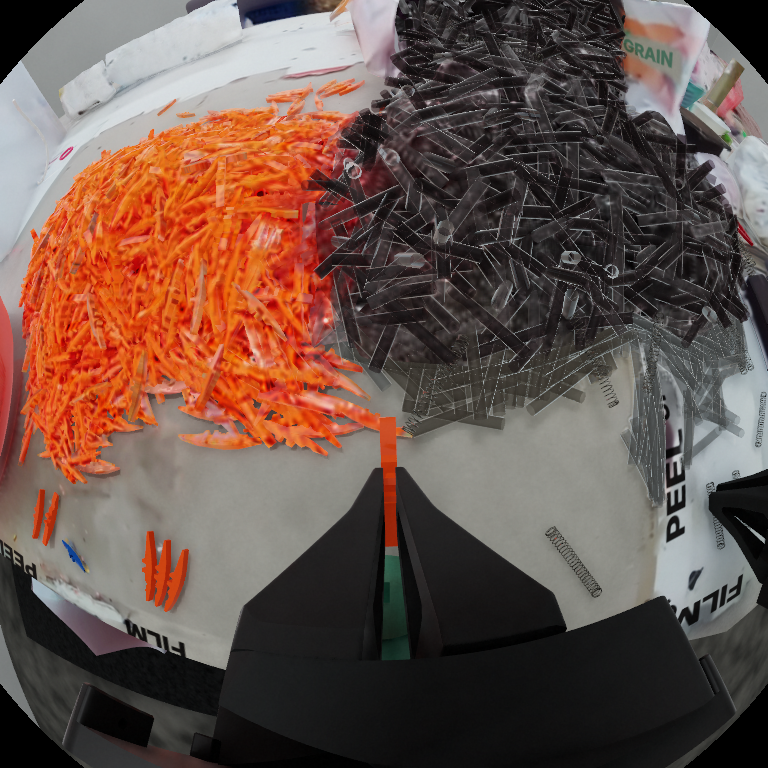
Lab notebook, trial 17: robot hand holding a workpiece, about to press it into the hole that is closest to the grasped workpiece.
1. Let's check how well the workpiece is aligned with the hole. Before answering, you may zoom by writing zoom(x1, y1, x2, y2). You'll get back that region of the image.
zoom(280, 460, 490, 670)
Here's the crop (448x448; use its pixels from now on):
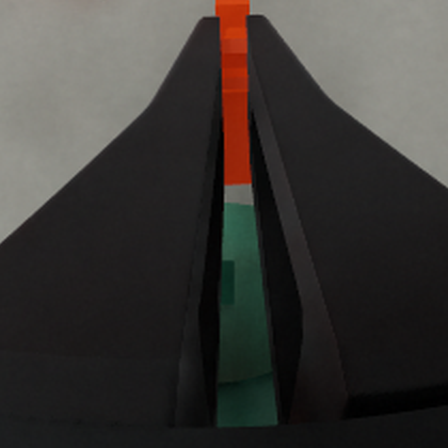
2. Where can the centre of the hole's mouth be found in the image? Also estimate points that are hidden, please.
(211, 282)
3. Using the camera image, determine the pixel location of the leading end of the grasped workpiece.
(237, 182)
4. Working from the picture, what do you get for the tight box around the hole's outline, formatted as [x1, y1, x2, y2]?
[186, 260, 234, 305]
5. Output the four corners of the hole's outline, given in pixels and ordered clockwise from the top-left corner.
(189, 261), (233, 260), (234, 304), (186, 305)
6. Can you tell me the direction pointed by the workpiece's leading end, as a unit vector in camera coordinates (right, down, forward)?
[0.03, 1.00, 0.05]
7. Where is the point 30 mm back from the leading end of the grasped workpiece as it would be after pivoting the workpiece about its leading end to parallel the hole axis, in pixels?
(231, 30)
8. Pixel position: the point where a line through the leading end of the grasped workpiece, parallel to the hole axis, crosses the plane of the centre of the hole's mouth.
(239, 264)
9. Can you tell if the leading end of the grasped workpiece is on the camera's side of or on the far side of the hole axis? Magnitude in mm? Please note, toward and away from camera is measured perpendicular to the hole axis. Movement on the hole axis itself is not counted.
Far side, 4.4 mm
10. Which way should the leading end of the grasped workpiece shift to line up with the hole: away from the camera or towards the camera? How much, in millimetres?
Towards, 4.4 mm
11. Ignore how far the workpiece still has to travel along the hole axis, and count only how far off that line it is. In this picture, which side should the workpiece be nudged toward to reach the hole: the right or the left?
It should be nudged toward the left.
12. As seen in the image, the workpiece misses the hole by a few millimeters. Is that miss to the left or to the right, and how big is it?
To the right, 5.4 mm
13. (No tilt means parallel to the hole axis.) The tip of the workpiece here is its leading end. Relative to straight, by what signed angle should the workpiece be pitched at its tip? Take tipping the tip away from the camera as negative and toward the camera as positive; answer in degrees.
-8°
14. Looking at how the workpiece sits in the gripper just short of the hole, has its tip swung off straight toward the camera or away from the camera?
Its tip has swung 8° toward the camera.
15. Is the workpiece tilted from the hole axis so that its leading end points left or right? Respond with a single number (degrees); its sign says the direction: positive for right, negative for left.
-1
